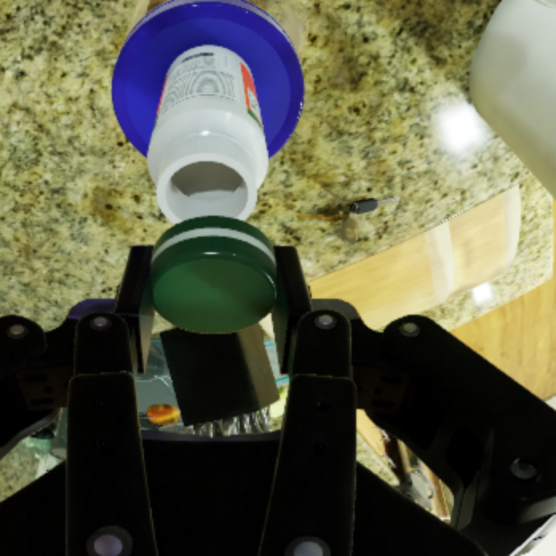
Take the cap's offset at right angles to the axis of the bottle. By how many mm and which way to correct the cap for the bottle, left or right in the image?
3 mm left
